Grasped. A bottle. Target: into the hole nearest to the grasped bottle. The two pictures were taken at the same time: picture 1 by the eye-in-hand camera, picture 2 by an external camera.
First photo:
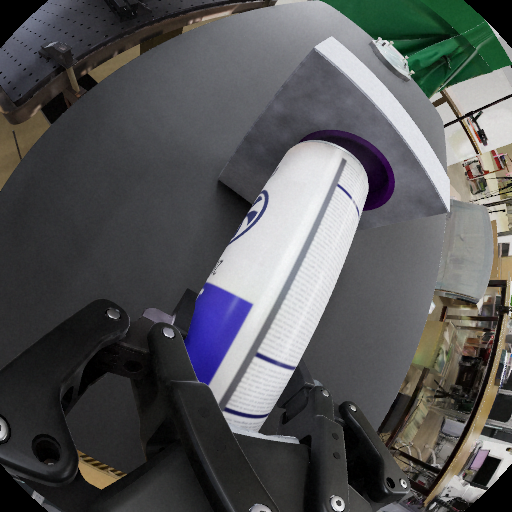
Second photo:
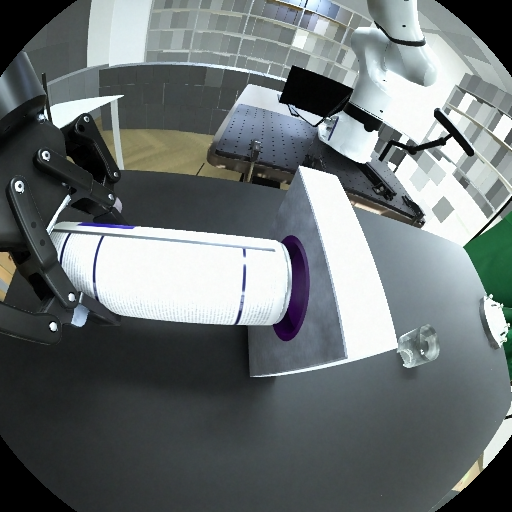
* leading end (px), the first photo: (326, 174)
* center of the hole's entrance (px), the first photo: (342, 175)
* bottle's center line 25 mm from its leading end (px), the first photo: (313, 201)
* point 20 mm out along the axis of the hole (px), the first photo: (332, 196)
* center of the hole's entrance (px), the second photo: (284, 288)
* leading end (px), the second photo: (275, 282)
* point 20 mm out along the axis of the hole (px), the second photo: (255, 286)
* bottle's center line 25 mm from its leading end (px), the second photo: (241, 280)
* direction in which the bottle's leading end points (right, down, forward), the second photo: [0.96, 0.09, 0.25]
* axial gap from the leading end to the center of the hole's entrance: 3 mm
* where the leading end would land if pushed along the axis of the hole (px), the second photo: (279, 283)
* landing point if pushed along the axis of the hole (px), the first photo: (327, 171)

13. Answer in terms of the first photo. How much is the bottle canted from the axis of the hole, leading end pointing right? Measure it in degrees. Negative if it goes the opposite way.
-1

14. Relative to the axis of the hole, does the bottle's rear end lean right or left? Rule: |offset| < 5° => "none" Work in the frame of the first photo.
none

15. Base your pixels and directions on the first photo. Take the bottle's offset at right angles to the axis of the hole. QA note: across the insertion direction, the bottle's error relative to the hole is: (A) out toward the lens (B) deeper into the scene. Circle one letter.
B

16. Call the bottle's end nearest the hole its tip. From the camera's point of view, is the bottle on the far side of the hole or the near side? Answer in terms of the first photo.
The far side

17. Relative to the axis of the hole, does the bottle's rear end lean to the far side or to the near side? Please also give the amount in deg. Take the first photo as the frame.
0°

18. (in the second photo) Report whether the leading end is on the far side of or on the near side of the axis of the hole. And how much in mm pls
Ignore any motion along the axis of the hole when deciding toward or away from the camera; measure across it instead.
10 mm to the far side

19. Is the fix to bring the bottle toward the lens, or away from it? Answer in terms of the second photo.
Toward the lens, 10 mm.
